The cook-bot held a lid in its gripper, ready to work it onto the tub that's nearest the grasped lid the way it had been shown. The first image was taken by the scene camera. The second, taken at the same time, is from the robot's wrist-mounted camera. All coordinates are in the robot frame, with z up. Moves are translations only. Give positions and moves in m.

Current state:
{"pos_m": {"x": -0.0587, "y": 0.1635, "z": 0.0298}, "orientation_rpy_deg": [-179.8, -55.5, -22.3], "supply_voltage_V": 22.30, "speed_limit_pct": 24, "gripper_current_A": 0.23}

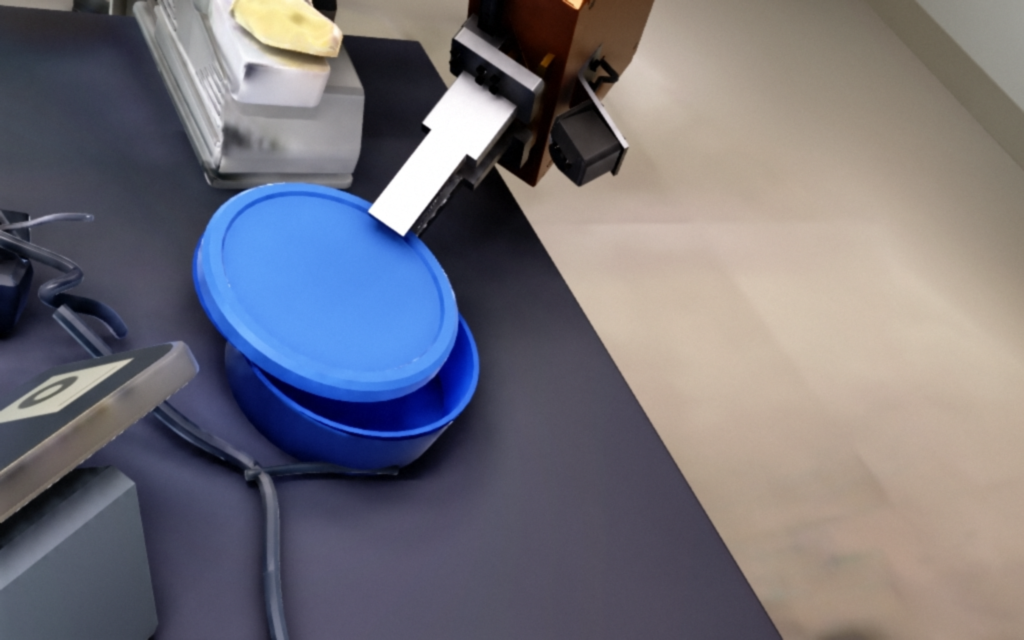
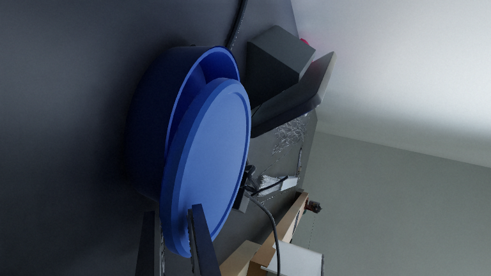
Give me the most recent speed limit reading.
24%
